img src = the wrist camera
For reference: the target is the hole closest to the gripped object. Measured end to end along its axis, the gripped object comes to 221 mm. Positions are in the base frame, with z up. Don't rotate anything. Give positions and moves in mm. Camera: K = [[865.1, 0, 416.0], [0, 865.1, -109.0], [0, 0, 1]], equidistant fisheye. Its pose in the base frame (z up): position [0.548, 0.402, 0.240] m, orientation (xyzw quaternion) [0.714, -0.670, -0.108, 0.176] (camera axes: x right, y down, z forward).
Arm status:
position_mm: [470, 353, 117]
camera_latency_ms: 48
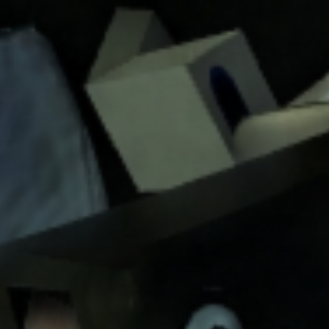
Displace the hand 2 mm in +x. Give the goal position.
[472, 353, 117]

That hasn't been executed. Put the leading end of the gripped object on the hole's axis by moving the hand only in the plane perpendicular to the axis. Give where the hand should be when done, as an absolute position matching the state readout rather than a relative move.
[477, 352, 107]
